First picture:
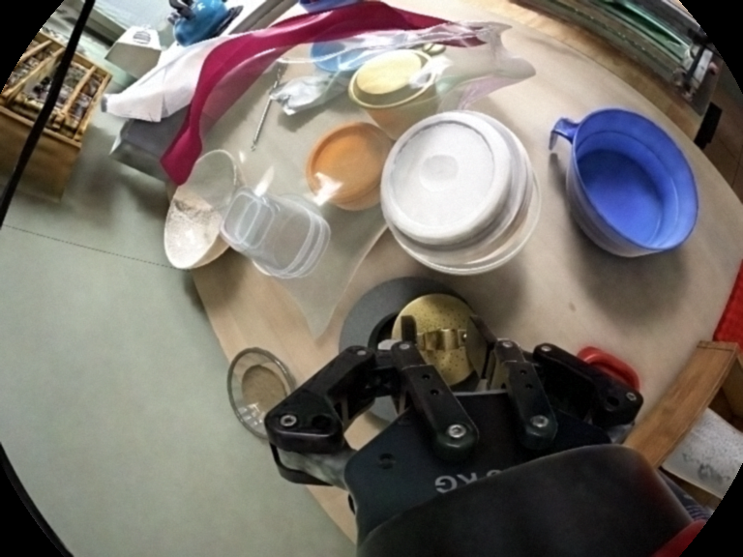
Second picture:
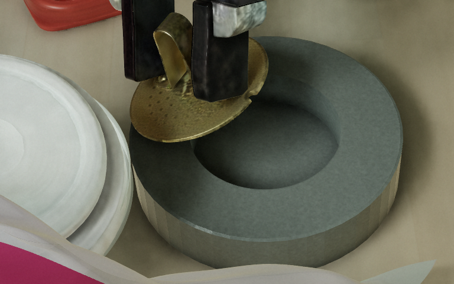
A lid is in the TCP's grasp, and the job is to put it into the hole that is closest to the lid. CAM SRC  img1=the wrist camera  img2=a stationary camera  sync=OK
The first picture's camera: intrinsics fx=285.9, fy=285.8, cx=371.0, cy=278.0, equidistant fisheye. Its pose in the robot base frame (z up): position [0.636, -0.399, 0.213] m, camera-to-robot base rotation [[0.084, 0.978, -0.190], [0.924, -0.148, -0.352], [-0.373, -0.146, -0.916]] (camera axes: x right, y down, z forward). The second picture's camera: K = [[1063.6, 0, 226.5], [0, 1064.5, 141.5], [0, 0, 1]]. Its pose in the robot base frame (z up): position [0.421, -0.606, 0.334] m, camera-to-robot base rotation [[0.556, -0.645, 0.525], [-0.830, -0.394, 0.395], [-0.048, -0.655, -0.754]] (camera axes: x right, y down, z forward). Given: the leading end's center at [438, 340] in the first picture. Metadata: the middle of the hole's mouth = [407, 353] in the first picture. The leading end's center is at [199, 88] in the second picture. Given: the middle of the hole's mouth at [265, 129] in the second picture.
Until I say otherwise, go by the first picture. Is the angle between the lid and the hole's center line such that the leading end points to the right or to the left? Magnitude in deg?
19° left

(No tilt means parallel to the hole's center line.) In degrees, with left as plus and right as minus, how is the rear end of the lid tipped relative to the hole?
-19°

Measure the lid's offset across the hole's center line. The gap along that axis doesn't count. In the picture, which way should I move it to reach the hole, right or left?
left

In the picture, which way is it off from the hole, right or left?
right

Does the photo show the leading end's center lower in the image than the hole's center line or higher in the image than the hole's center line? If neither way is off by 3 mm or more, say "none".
higher

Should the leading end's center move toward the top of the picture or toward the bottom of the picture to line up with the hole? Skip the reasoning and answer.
down

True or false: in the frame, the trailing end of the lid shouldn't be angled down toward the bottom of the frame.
False

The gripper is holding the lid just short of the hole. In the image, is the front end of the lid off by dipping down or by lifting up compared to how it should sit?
down

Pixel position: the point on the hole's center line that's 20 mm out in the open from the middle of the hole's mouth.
[398, 356]

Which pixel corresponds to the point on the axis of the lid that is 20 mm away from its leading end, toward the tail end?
[445, 337]

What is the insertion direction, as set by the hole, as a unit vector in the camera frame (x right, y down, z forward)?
[0.37, 0.15, 0.92]

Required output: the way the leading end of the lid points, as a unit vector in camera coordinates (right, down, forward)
[0.04, 0.30, 0.95]

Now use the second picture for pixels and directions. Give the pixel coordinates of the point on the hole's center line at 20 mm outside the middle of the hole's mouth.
[264, 94]

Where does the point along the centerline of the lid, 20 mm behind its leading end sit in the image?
[177, 51]

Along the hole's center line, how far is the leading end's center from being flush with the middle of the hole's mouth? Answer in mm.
16.1 mm

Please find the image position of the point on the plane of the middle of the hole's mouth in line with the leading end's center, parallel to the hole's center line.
[202, 116]

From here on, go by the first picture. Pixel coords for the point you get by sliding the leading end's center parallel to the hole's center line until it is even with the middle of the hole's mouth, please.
[441, 339]
